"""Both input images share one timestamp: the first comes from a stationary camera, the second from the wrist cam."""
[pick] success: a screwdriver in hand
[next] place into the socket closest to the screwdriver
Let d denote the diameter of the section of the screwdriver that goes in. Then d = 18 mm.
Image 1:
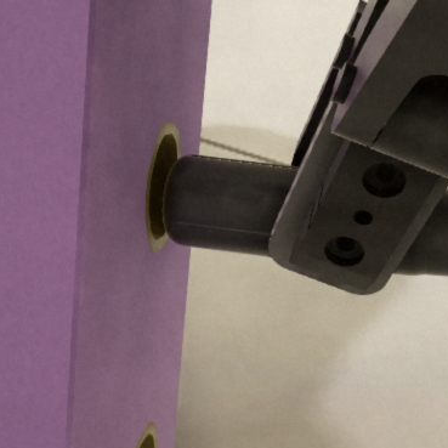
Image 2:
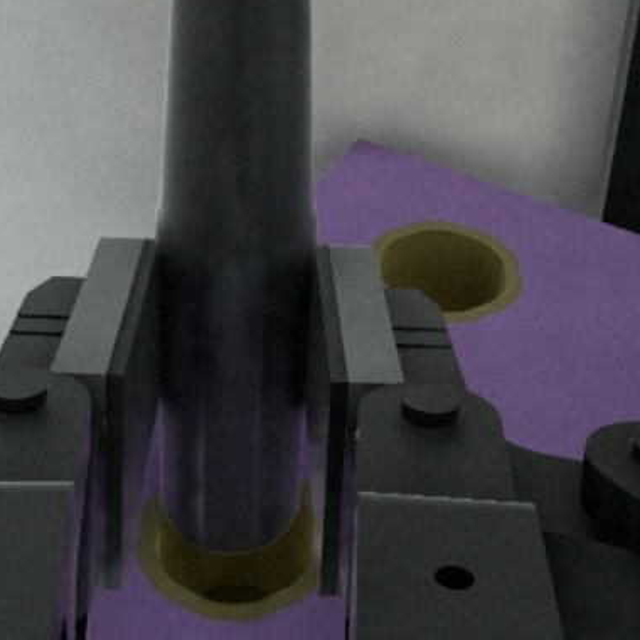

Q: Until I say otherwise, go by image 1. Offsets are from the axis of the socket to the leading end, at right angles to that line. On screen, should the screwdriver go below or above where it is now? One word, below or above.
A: above
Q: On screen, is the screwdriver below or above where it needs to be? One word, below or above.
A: below
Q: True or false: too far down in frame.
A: True
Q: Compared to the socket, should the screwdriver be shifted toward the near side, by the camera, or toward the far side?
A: Toward the near side, 2.6 mm.
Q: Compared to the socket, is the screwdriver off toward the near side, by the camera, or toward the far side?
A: Toward the far side, 2.6 mm.
